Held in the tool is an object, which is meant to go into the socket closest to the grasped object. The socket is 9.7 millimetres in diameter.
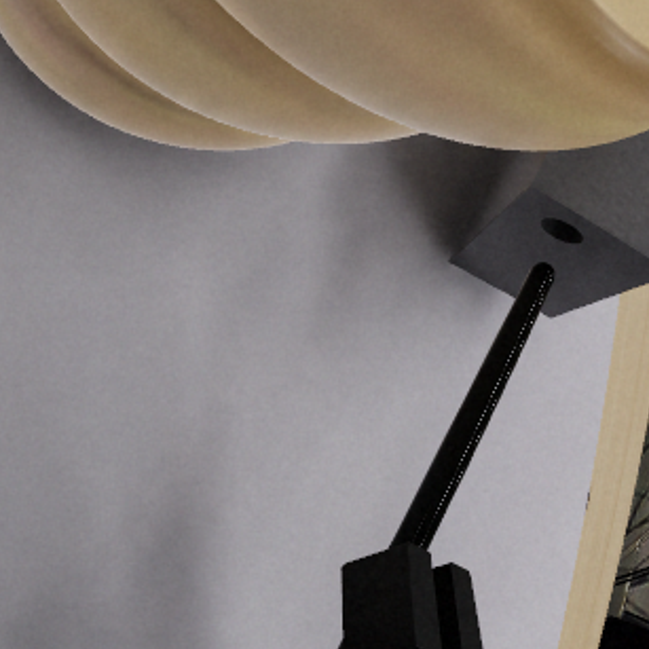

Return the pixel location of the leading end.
(547, 264)
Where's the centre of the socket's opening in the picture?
(561, 231)
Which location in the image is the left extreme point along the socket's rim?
(540, 221)
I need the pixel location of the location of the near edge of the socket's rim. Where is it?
(565, 222)
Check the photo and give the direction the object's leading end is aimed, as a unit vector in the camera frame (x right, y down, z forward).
[0.43, -0.86, 0.27]
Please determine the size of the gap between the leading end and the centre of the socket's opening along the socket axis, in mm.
5.9 mm
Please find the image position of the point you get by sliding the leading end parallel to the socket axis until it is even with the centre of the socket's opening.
(557, 241)
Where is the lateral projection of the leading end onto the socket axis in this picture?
(551, 254)
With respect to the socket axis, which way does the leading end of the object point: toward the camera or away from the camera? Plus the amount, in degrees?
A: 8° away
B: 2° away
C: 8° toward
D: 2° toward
A
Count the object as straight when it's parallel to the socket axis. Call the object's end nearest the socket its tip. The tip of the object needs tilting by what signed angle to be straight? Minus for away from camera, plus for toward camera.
+8°
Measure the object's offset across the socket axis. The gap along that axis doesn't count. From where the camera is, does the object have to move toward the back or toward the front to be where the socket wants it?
front
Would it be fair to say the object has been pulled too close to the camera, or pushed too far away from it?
pushed
